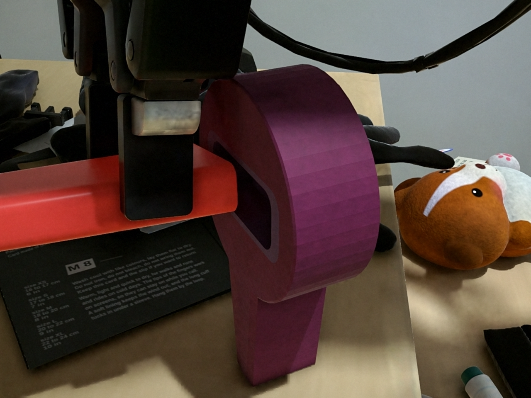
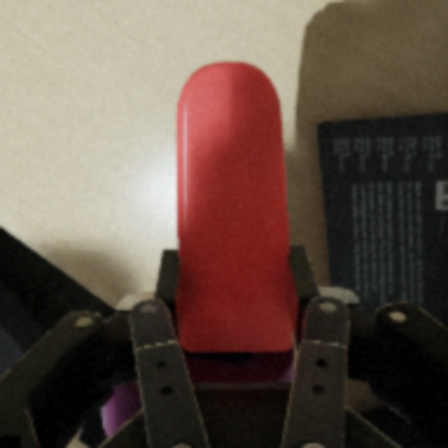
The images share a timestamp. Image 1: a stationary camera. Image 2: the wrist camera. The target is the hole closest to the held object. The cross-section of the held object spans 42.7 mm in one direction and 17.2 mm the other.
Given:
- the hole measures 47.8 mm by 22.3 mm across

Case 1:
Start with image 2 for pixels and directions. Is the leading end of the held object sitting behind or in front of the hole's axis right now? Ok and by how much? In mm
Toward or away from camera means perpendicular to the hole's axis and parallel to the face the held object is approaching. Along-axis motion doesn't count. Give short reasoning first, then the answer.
Image 2: leading end at [236, 339], hole at [195, 342]
Image 1: leading end at [213, 175], hole at [240, 192]
Let g be the gap along the axis, d the offset away from image 2's camera, and s the offset to the right in image 2
s ≈ 16.2 mm
In image 2 it looks 0.8 mm out along the axis: 0.87 g + 0.49 d - 0.02 s = 0.8
In image 1 it looks -8.4 mm across the axis (down is positive): 0.95 d - 0.32 s = -8.4
Solving: g = 3.2 mm, d = -3.4 mm
Answer: 3.4 mm in front

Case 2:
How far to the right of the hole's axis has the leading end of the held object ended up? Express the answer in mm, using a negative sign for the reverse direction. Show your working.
Leading end at [236, 339], hole at [195, 342]
Gap along the axis ≈ 3.2 mm
Pushed straight in, it lands at [236, 346]
Its miss has a component of 40.6 px to the right
Scale that way ≈ 2.5 px/mm
Offset = 40.6 / 2.5 = 16.2 mm
Answer: +16.2

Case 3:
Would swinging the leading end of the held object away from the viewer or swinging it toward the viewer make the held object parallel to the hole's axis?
toward

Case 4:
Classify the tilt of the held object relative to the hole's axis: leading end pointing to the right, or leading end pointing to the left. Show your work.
Leading end at [236, 339]
50 mm back along its center line: [232, 221]
If it were straight, that would be at [236, 217]
The difference has a component of 3.9 px to the left
At about 2.74 px/mm, that's 3.9 / 2.74 = 1.4 mm
Its back end leans asin(1.4 / 50) = 2° that way, so its leading end points to the right
Answer: right

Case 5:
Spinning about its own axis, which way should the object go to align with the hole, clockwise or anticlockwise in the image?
It should go clockwise.

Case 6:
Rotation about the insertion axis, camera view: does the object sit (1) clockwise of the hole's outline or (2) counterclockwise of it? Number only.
2

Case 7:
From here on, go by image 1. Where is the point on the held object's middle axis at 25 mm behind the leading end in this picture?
[146, 185]

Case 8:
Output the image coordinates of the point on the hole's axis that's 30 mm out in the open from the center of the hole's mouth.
[155, 212]

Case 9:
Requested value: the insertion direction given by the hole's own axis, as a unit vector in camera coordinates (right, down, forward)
[0.90, -0.22, 0.38]

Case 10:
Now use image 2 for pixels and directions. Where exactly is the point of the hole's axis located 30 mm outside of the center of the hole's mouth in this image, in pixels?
[194, 273]

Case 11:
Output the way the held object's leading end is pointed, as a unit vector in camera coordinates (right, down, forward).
[0.06, 0.94, 0.32]

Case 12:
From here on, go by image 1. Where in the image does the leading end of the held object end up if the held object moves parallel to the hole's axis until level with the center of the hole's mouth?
[221, 173]
